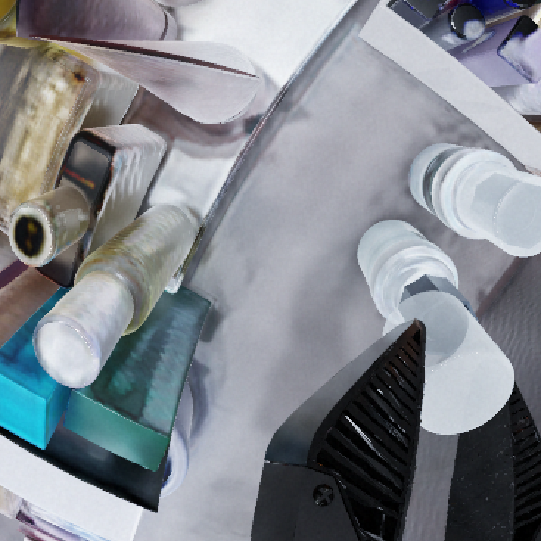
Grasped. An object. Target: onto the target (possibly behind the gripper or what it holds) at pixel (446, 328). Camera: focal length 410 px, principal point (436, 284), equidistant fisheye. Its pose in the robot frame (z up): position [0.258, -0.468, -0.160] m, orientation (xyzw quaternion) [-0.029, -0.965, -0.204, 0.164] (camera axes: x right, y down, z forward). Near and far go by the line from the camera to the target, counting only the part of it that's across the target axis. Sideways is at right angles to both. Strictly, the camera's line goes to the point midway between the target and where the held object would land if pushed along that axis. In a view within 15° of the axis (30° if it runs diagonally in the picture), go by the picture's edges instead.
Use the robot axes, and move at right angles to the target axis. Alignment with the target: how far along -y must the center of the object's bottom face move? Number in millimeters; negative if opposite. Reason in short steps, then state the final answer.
Move right ≈ 6.7 mm, along [-0.86, -0.50, 0.00]
Move to the far side ≈ 10.7 mm, along [-0.50, 0.86, 0.00]
y: 6.7 × -0.5 + 10.7 × 0.86 = 5.9 mm
Final answer: -5.9

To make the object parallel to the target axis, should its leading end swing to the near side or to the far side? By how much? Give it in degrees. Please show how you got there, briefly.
Leading end at (426, 331)
30 mm back along its center line: (458, 384)
If it were straight, that would be at (458, 380)
The difference has a component of 3.1 px to the far side
At about 2.48 px/mm, that's 3.1 / 2.48 = 1.2 mm
Its tail end leans asin(1.2 / 30) = 2° that way, so its leading end points to the near side
Final answer: far side, 2°

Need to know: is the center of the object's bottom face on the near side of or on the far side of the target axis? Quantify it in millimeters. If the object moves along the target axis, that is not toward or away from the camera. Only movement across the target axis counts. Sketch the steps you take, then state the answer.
Leading end at (426, 331), target at (446, 328)
Gap along the axis ≈ 9.5 mm
Pushed straight on, it lands at (418, 319)
Its miss has a component of 23.5 px to the near side
Scale that way ≈ 2.19 px/mm
Offset = 23.5 / 2.19 = 10.7 mm
Final answer: near side, 10.7 mm

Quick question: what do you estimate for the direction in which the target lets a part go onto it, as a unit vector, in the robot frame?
[0.00, 0.00, -1.00]

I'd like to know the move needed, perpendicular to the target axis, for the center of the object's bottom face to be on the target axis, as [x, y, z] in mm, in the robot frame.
[-11.2, 5.9, 0.0]

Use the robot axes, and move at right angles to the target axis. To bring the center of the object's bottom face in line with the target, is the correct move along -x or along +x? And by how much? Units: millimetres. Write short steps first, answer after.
Move right ≈ 6.7 mm, along [-0.86, -0.50, 0.00]
Move to the far side ≈ 10.7 mm, along [-0.50, 0.86, 0.00]
x: 6.7 × -0.86 + 10.7 × -0.5 = -11.1 mm
Final answer: -x, 11.1 mm

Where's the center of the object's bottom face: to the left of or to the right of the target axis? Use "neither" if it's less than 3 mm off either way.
left

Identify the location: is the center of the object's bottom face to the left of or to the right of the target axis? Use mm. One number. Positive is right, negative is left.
-6.7

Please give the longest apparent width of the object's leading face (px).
90 px

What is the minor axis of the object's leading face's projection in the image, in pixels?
72 px

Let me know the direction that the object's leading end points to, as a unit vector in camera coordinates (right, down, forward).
[-0.33, -0.43, 0.84]

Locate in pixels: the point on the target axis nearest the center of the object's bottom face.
(456, 340)
